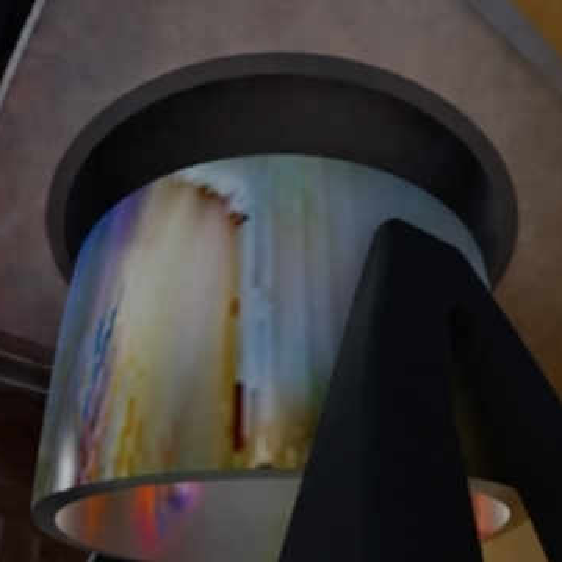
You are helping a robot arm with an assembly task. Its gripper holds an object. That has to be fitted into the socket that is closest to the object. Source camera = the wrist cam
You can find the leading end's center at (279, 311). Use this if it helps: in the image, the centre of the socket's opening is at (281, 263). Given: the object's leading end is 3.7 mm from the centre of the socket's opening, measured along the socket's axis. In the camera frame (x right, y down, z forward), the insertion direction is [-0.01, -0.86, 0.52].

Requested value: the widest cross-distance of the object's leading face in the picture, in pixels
409
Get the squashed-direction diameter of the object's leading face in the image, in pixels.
242
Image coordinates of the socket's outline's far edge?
(280, 369)
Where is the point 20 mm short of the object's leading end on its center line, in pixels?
(280, 400)
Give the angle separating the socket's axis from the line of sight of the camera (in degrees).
50
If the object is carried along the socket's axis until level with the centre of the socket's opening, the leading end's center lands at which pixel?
(279, 297)
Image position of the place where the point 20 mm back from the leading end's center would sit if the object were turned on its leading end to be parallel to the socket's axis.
(278, 399)
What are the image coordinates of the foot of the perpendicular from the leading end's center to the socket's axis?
(281, 277)
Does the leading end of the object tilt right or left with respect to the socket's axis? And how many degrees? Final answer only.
1° left
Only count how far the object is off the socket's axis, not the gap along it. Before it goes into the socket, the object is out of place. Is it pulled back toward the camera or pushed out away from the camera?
Pushed out
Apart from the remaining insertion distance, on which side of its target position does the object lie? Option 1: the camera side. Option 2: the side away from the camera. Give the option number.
2
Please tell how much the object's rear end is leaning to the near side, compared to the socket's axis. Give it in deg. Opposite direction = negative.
-1
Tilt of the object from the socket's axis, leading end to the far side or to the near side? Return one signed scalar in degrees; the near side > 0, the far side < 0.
1
